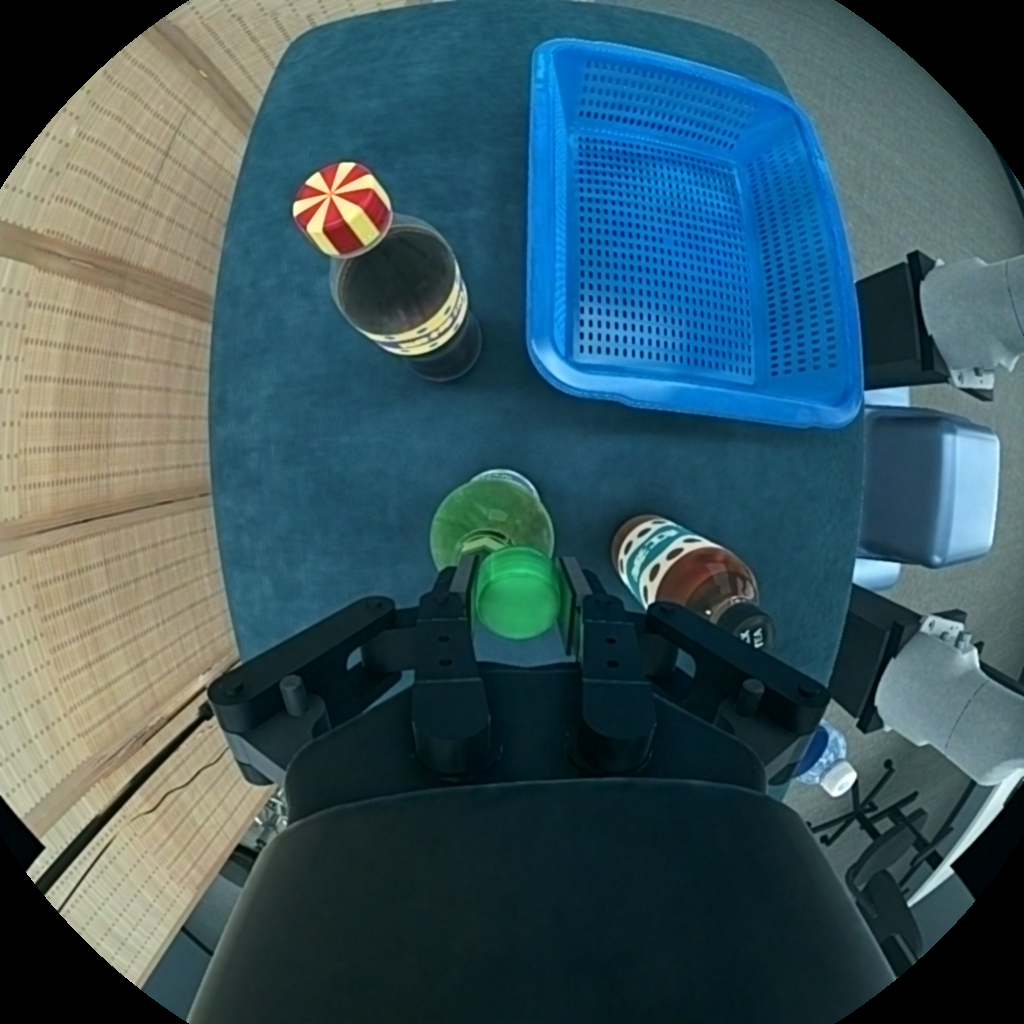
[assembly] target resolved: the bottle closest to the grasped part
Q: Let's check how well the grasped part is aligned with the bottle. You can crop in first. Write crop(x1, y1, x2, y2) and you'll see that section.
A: crop(380, 470, 590, 680)
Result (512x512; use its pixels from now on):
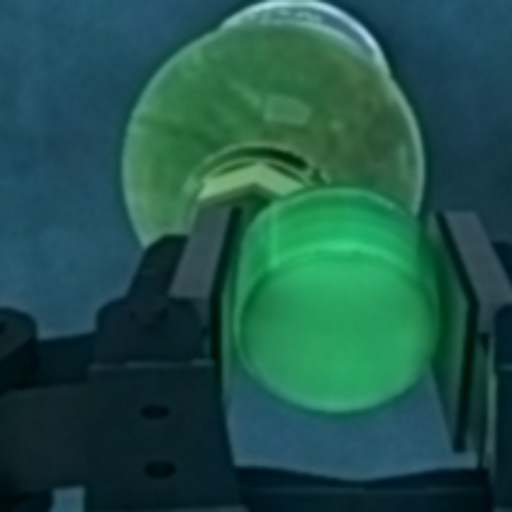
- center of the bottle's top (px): [249, 258]
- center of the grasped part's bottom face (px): [336, 268]
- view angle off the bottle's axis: 18 deg
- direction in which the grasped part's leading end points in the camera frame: [0.00, -0.38, 0.93]
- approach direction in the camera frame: [0.01, -0.15, 0.99]
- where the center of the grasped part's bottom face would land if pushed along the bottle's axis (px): [336, 259]
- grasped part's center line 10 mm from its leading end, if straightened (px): [336, 290]
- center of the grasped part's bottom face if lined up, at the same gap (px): [246, 267]
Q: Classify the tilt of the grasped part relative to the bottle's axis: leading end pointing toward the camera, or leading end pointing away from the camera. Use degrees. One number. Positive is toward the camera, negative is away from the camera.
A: 13
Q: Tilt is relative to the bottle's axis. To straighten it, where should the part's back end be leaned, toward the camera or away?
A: It should be leaned toward the camera.
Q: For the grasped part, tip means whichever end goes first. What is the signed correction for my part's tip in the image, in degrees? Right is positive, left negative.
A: 2°
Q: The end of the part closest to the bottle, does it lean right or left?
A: It leans left.
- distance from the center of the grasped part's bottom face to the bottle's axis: 14.0 mm
